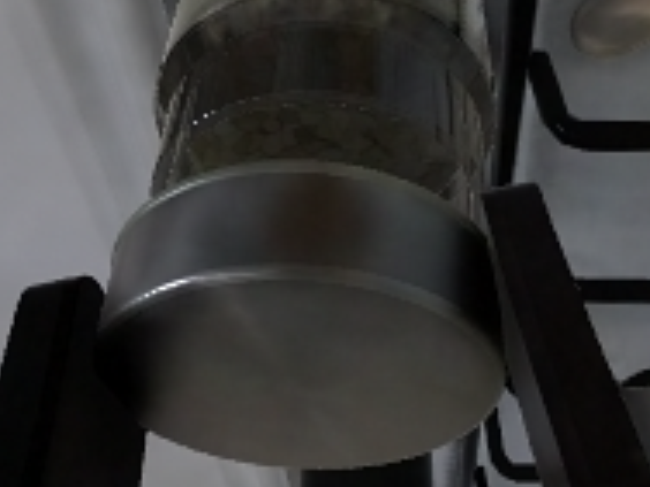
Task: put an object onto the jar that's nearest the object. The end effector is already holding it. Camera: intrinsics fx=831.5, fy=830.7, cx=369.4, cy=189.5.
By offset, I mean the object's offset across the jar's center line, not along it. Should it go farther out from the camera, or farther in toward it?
Farther in toward the camera, 8 mm.

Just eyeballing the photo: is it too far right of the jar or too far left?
It's too far left.

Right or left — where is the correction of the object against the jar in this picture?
Right
